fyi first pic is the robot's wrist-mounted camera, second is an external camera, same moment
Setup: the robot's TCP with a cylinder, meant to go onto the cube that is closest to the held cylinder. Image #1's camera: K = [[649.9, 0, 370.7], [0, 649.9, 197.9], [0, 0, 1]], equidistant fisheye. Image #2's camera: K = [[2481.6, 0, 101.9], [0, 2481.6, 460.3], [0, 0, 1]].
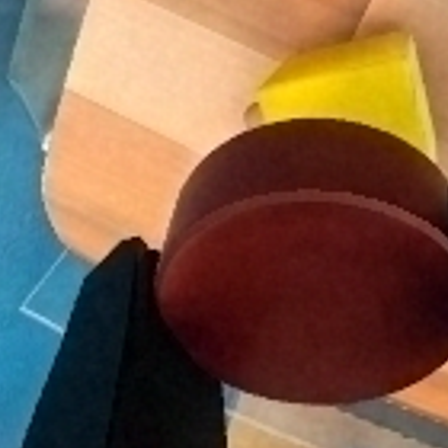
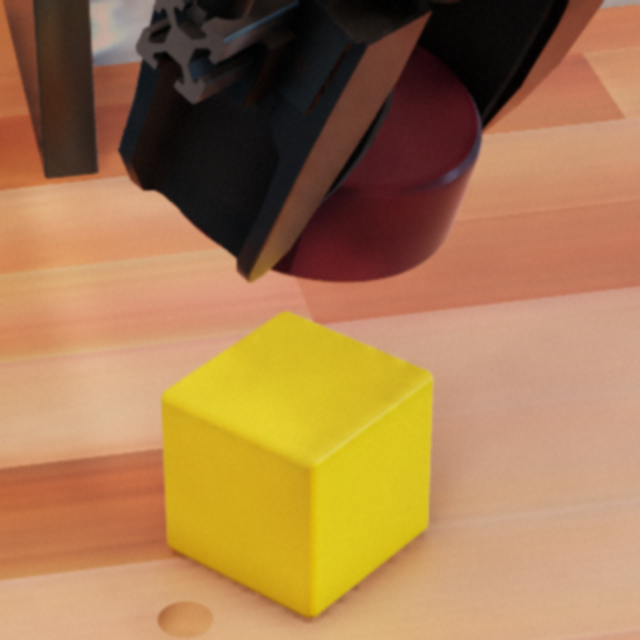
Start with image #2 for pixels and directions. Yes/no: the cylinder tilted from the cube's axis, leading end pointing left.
yes

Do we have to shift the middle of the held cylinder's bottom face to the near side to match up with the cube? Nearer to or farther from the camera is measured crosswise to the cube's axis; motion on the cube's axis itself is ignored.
no

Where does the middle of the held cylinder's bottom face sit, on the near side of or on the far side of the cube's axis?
near side

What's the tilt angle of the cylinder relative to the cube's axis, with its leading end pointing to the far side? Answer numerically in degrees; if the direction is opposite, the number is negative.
8

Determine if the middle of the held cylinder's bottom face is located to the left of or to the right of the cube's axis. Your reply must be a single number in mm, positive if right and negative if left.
1.1

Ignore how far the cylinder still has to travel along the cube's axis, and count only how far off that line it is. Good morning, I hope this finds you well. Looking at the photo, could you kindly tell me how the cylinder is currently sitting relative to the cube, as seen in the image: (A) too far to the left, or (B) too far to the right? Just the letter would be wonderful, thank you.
B
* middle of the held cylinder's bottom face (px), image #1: [318, 235]
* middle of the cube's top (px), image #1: [346, 143]
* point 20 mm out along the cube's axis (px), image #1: [332, 185]
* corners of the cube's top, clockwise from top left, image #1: [253, 88], [406, 55], [437, 197], [294, 222]
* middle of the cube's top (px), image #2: [296, 381]
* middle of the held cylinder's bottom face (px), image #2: [303, 188]
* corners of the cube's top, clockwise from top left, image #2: [156, 391], [283, 306], [436, 371], [310, 463]
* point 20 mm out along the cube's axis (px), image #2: [296, 264]
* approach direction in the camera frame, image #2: [0.05, 0.81, 0.58]
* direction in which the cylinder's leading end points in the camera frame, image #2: [-0.19, 0.70, 0.69]
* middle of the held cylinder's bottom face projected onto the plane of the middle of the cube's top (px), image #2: [303, 388]
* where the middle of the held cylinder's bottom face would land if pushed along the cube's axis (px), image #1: [345, 153]

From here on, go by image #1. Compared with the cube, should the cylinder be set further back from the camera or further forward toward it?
Further forward
